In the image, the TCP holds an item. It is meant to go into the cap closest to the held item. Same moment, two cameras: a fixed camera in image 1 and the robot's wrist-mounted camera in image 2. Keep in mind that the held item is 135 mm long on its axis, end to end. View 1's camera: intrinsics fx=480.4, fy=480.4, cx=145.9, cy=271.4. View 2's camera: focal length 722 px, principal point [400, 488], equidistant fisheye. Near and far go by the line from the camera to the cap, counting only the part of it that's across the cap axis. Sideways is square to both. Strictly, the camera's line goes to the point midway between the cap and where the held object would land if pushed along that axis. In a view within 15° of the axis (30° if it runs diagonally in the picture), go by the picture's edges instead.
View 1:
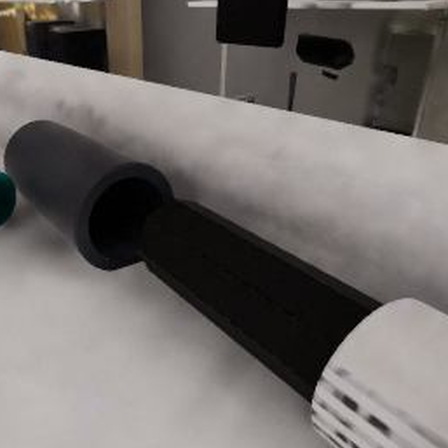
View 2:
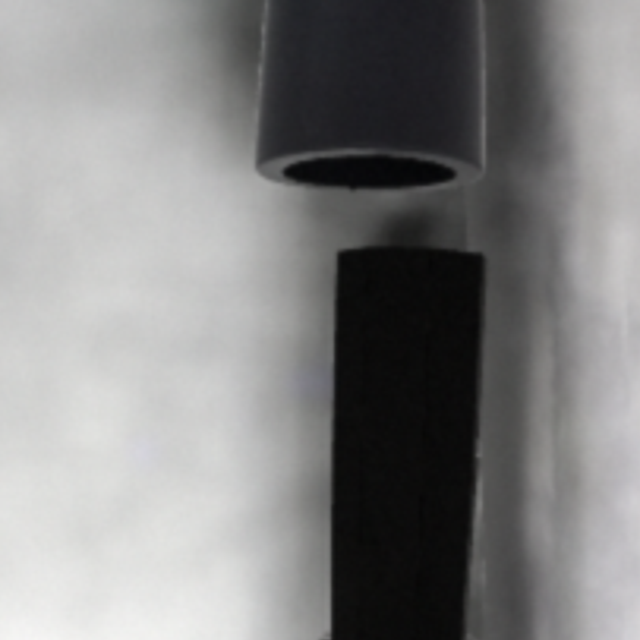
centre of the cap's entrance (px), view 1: [127, 219]
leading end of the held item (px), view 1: [172, 236]
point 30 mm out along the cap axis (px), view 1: [243, 301]
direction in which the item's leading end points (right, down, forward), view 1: [-0.51, -0.43, 0.74]
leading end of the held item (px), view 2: [413, 254]
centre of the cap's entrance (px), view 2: [369, 169]
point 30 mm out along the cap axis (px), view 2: [364, 503]
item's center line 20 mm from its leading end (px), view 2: [405, 470]
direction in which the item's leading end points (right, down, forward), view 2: [0.03, -0.97, -0.23]
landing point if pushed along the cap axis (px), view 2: [415, 175]
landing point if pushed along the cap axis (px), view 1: [148, 220]
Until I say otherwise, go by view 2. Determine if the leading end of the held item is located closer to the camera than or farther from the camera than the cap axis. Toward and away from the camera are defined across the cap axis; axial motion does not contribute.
farther
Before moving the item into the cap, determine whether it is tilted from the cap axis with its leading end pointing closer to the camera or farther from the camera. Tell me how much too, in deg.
0 degrees
